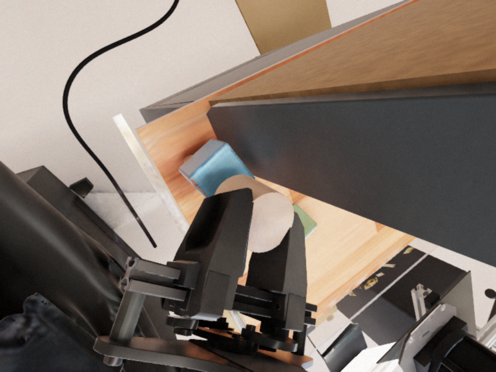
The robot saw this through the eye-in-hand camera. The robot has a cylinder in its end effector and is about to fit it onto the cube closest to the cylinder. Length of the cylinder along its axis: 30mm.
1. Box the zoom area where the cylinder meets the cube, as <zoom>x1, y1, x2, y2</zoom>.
<zoom>140, 130, 310, 300</zoom>
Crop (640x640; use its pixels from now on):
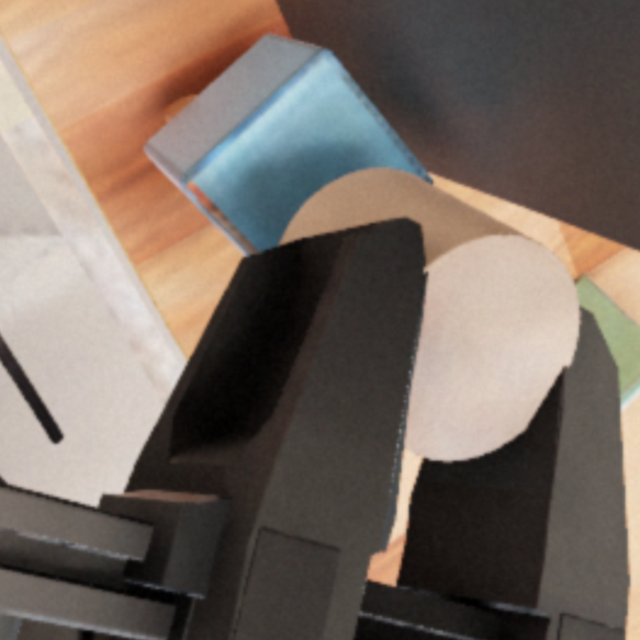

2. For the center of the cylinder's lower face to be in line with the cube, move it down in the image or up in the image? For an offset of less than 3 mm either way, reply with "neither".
Up

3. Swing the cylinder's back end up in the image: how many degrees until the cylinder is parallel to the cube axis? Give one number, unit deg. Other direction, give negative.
4

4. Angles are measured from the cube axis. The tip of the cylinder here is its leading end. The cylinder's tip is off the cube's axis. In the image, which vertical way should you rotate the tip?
Down

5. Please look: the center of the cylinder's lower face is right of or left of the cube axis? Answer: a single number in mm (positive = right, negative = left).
1

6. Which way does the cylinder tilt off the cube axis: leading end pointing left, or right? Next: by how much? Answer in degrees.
Left, 4°

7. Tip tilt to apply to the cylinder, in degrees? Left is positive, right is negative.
-4°

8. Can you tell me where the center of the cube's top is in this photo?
[316, 183]

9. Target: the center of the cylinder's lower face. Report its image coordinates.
[367, 266]

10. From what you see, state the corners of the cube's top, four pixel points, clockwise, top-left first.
[177, 181], [327, 43], [440, 185], [306, 316]

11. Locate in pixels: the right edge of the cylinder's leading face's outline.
[454, 251]

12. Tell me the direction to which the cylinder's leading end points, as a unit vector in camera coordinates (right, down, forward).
[-0.49, -0.30, 0.82]

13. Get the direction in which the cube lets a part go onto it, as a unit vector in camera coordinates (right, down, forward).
[-0.42, -0.23, 0.88]

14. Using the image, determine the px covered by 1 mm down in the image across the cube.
6.3

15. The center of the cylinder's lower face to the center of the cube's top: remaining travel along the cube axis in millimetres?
17 mm

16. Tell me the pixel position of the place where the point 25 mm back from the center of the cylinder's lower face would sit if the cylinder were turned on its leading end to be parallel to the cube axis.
[447, 324]

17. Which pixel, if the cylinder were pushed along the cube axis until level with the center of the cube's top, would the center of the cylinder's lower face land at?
[325, 236]

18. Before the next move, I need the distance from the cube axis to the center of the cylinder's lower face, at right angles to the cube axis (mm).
9 mm
